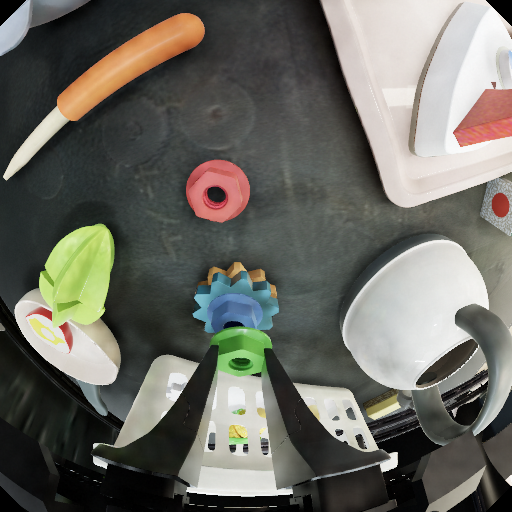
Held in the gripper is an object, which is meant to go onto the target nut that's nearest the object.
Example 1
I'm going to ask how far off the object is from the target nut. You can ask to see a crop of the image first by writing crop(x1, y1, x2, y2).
crop(180, 290, 290, 400)
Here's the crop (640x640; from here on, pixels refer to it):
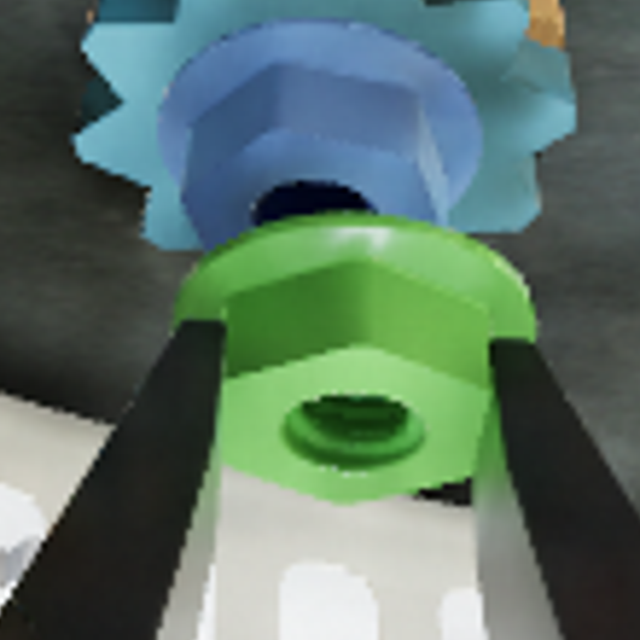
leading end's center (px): [354, 326]
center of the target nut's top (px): [315, 224]
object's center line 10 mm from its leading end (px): [353, 413]
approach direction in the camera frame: [-0.03, -0.52, 0.86]
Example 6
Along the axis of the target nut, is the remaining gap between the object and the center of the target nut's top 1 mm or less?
no
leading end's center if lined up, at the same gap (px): [310, 307]
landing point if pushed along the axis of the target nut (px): [355, 244]
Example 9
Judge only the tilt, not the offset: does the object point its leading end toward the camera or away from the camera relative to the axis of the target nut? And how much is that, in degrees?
0 degrees
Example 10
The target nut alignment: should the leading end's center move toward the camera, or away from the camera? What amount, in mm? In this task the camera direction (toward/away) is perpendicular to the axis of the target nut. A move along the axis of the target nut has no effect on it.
toward, 3 mm
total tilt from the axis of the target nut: 1 degree
